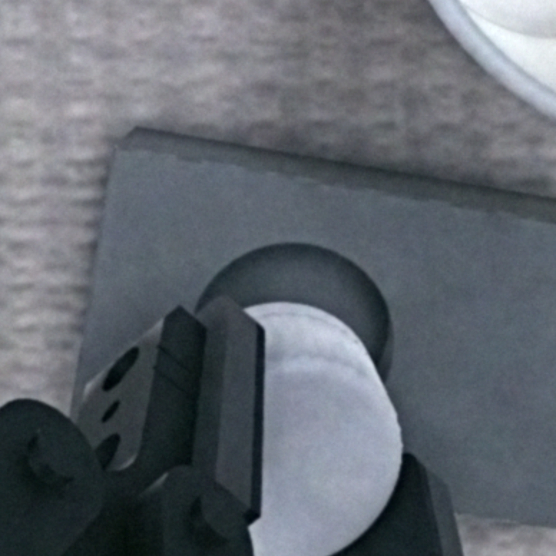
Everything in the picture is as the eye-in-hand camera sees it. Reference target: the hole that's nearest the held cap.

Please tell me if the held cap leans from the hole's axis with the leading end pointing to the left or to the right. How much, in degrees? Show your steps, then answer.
Leading end at (272, 402)
10 mm back along its center line: (282, 437)
If it were straight, that would be at (270, 430)
The difference has a component of 13.1 px to the right
At about 7.09 px/mm, that's 13.1 / 7.09 = 1.8 mm
Its tail end leans asin(1.8 / 10) = 10° that way, so its leading end points to the left
Answer: Left, 10 degrees

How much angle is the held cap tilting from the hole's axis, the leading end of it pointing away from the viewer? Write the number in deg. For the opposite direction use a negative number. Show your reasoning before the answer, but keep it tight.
If it were straight, the held cap would be seen about 23° from end-on
It's seen about 30° from end-on
Its tail end leans 30 - 23 = 7° away from the viewer, so its leading end points toward the viewer
Answer: -7

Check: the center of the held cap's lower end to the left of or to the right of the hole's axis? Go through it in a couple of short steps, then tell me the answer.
Leading end at (272, 402), hole at (291, 344)
Gap along the axis ≈ 19.4 mm
Pushed straight in, it lands at (276, 355)
Its miss has a component of 14.7 px to the left
Scale that way ≈ 5.91 px/mm
Offset = 14.7 / 5.91 = 2.5 mm
Answer: Left

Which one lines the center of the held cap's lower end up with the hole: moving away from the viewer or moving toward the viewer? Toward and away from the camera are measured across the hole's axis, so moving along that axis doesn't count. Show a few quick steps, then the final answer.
Leading end at (272, 402), hole at (291, 344)
Gap along the axis ≈ 19.4 mm
Pushed straight in, it lands at (276, 355)
Its miss has a component of 12.3 px away from the viewer
Scale that way ≈ 5.77 px/mm
Offset = 12.3 / 5.77 = 2.1 mm
Answer: Toward

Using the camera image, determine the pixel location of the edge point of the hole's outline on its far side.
(285, 443)

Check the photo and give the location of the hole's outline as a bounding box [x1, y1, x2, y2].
[188, 243, 393, 443]

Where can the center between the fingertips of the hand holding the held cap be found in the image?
(286, 458)

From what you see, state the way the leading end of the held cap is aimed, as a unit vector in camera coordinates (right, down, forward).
[-0.22, -0.18, 0.96]
